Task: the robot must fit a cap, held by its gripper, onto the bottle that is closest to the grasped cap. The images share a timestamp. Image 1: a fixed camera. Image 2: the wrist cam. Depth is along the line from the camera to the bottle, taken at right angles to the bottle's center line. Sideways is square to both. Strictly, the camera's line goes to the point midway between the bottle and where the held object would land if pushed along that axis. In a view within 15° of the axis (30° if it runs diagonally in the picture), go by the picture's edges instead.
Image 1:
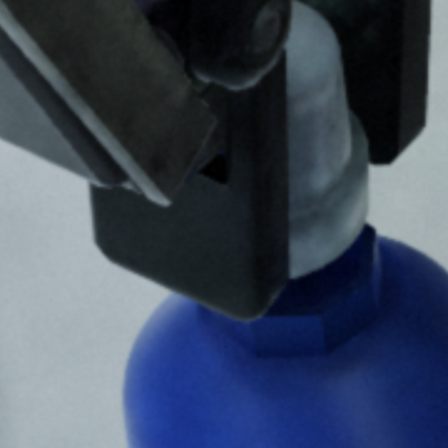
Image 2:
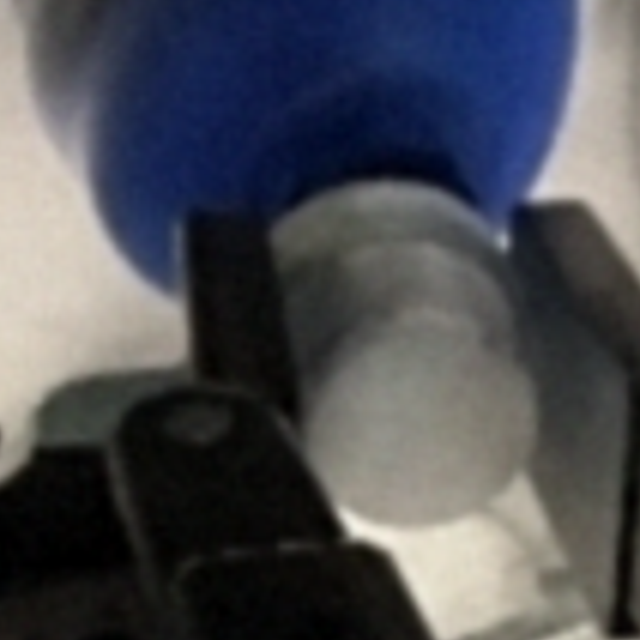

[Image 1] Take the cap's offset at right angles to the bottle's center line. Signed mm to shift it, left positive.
-2.7 mm
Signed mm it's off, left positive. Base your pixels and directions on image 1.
2.7 mm
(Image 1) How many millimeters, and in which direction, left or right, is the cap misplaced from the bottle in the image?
2.7 mm, left
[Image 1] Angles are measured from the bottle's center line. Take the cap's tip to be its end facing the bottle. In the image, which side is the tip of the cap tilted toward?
Left
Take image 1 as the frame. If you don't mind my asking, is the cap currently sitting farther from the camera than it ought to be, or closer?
farther
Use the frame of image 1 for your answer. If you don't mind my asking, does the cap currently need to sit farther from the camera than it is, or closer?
closer
